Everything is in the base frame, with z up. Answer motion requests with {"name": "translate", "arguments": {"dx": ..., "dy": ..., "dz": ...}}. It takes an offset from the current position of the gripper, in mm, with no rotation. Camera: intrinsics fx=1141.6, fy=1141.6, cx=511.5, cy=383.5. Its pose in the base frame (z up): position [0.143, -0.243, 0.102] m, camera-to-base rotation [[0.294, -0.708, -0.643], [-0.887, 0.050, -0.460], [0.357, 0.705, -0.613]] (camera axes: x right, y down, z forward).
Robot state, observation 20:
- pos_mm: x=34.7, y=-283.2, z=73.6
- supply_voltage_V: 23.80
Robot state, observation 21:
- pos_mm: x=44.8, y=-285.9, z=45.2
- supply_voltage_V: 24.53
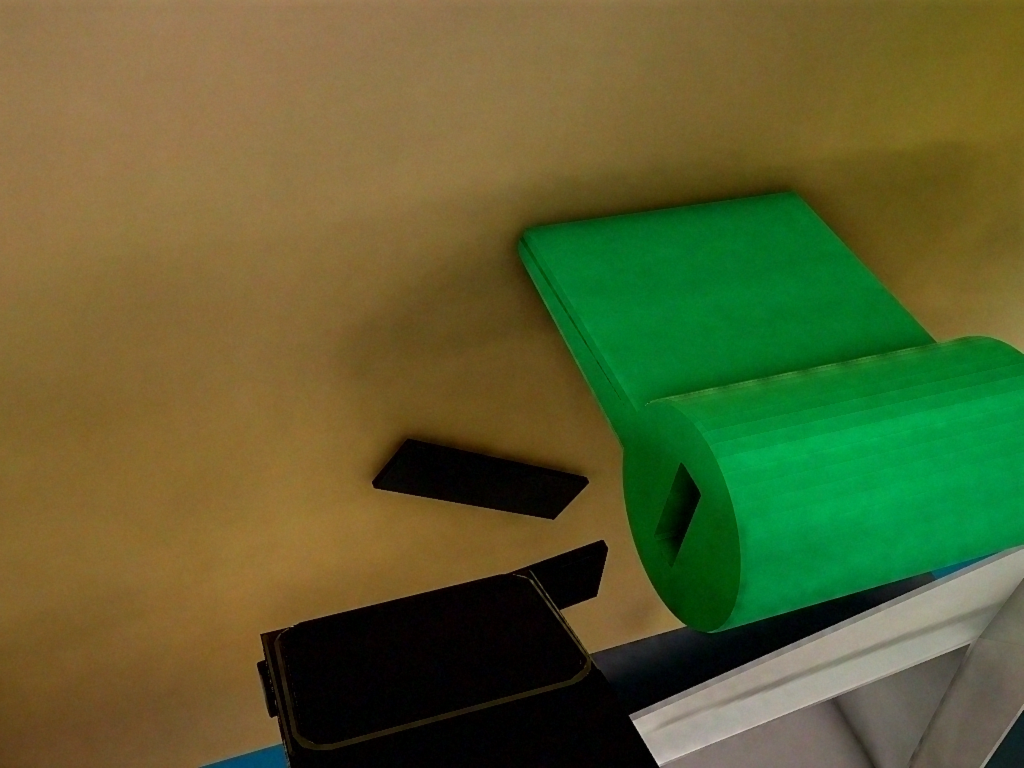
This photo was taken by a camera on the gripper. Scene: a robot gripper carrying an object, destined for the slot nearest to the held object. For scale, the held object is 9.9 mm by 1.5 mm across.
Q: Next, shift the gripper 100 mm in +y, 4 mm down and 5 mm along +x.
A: {"name": "translate", "arguments": {"dx": 5.0, "dy": 100.0, "dz": -4.0}}

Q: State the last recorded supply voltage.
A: 24.53 V

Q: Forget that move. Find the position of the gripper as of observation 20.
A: x=34.7, y=-283.2, z=73.6
